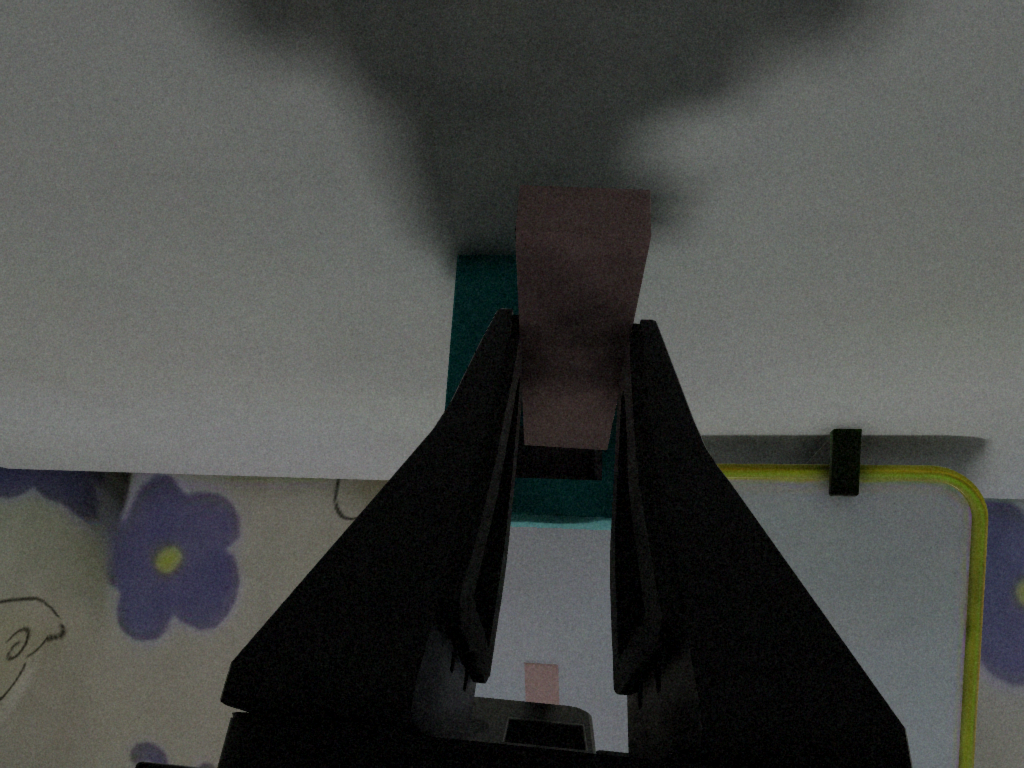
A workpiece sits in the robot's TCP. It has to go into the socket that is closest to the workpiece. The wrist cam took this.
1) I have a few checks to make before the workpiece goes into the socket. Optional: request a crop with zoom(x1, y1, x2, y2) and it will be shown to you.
zoom(420, 200, 720, 500)
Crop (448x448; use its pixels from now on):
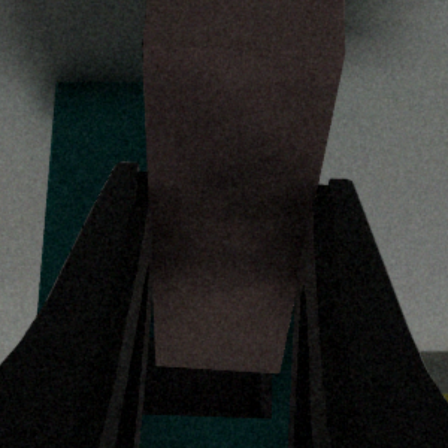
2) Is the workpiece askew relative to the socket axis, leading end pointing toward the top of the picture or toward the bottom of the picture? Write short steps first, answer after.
Leading end at (218, 344)
50 mm back along its center line: (232, 165)
If it were straight, that would be at (218, 233)
The difference has a component of 70.2 px toward the top of the picture
At about 7.83 px/mm, that's 70.2 / 7.83 = 9.0 mm
Its rear end leans asin(9.0 / 50) = 10° that way, so its leading end points toward the bottom of the picture
Answer: down
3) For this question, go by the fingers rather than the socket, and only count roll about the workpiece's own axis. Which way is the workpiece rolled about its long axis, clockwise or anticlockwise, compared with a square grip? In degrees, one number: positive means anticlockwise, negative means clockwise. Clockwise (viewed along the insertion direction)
1
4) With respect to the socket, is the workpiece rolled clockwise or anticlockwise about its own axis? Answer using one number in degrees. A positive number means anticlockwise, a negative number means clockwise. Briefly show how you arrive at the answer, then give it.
Across its leading end, its midline runs from (157, 340) to (279, 348)
Matched to the socket, that would run from (157, 342) to (280, 346)
So it's rolled about 1° clockwise
Answer: -1
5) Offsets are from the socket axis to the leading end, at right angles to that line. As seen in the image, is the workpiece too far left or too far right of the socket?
Too far right
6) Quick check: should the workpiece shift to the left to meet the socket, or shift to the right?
It should shift to the left.
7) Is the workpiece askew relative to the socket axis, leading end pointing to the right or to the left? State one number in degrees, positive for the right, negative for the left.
-2
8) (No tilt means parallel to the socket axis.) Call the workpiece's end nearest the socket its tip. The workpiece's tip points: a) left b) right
a
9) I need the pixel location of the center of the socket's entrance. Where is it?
(198, 377)
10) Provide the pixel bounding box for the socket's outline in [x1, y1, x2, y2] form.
[130, 340, 265, 414]
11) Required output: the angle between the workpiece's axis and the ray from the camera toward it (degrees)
25°
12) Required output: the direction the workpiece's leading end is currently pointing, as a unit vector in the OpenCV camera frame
[0.03, 0.48, 0.87]
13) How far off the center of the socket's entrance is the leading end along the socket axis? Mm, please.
Can't tell exactly from nearly end-on: roughly 11 to 30 mm. A side view would help.
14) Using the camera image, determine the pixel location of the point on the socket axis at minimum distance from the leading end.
(196, 356)
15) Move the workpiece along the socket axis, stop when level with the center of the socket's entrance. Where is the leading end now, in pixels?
(218, 365)
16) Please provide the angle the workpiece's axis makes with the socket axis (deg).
11°
